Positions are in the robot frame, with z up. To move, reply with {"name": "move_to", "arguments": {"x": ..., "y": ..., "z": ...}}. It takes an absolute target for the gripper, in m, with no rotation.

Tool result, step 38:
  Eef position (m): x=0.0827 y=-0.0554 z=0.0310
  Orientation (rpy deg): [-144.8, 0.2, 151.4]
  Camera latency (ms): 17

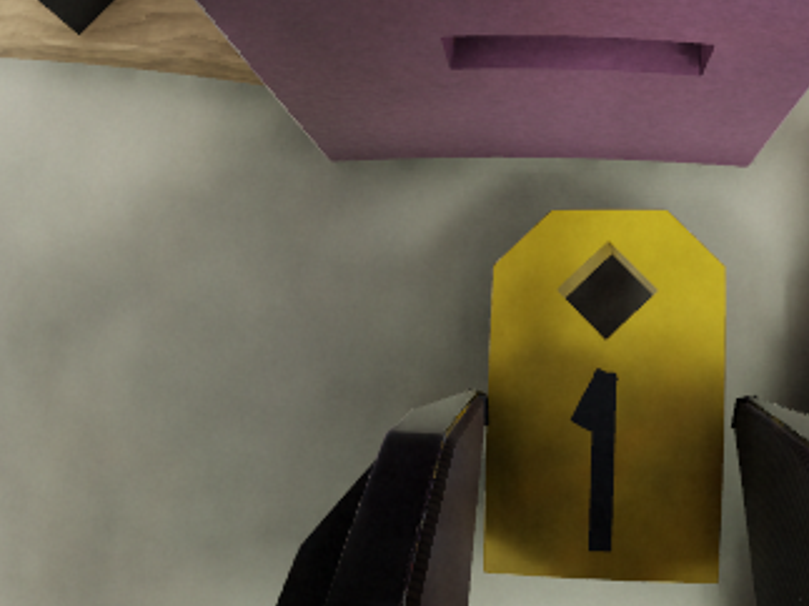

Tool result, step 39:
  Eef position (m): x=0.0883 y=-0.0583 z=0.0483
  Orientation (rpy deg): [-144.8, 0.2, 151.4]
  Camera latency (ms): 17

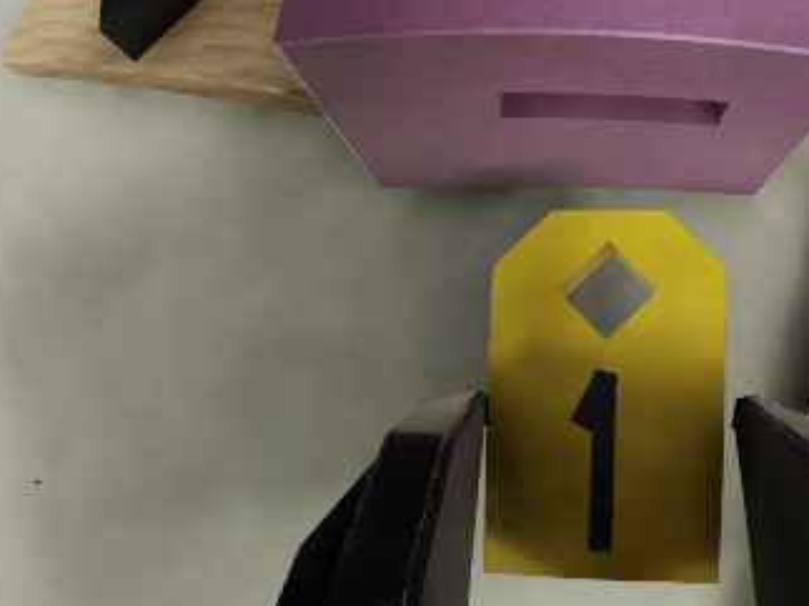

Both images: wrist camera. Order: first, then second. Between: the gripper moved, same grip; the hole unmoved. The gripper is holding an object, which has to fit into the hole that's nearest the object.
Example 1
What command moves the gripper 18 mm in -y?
{"name": "move_to", "arguments": {"x": 0.0883, "y": -0.0763, "z": 0.0483}}
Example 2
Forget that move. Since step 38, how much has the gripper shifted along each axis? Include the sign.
x=0.0056 y=-0.0029 z=0.0173
